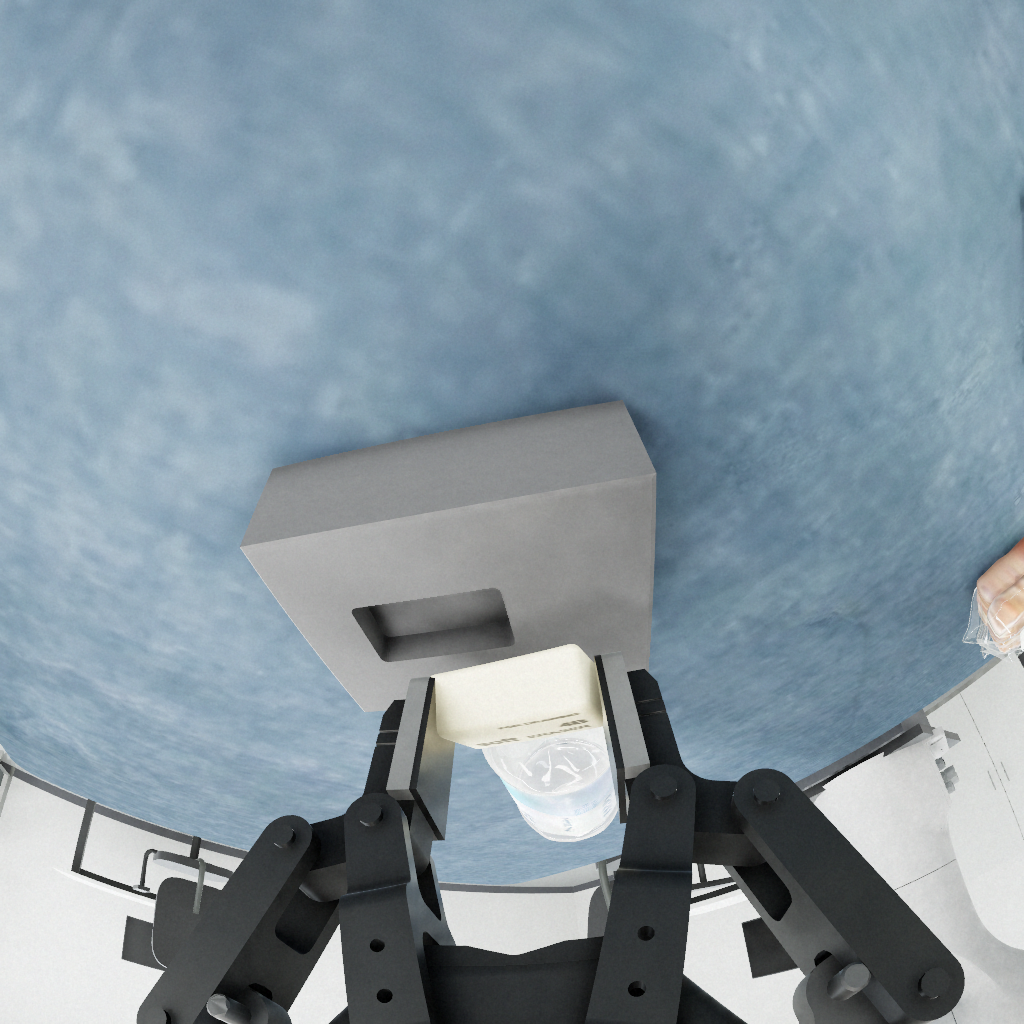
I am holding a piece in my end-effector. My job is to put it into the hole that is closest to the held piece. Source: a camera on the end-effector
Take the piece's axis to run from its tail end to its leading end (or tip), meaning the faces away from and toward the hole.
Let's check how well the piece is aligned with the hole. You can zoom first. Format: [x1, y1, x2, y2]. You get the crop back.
[270, 370, 830, 930]
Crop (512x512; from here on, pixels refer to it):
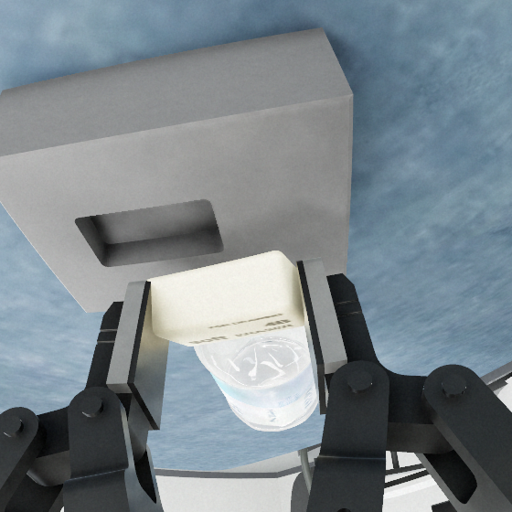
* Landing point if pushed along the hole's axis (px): [221, 229]
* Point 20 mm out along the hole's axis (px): [150, 293]

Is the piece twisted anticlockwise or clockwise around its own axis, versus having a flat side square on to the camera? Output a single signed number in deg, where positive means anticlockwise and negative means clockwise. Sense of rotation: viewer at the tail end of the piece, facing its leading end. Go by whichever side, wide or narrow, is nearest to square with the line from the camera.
21
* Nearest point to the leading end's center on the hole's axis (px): [150, 284]
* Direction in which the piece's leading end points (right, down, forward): [-0.09, -0.81, 0.59]

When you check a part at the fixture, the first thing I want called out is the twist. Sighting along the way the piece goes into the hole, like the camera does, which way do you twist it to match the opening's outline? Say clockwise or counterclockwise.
clockwise

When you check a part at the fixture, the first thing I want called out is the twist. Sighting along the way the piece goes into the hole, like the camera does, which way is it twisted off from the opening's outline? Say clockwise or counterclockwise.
counterclockwise

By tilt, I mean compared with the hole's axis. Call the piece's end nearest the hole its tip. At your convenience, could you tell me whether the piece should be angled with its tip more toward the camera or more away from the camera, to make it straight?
Away

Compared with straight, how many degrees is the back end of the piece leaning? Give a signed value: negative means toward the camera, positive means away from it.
+12°

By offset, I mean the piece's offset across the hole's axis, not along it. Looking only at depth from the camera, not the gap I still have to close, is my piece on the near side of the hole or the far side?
It's on the near side.
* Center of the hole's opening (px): [151, 236]

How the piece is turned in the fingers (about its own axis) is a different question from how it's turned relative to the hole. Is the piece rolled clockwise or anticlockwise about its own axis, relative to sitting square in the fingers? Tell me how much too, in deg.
14° anticlockwise
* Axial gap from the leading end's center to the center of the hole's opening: 17 mm
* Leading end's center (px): [226, 276]
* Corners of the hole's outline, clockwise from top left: [72, 218], [209, 198], [225, 251], [103, 267]

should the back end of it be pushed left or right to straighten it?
left

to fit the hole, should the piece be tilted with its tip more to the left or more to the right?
right
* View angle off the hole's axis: 54°
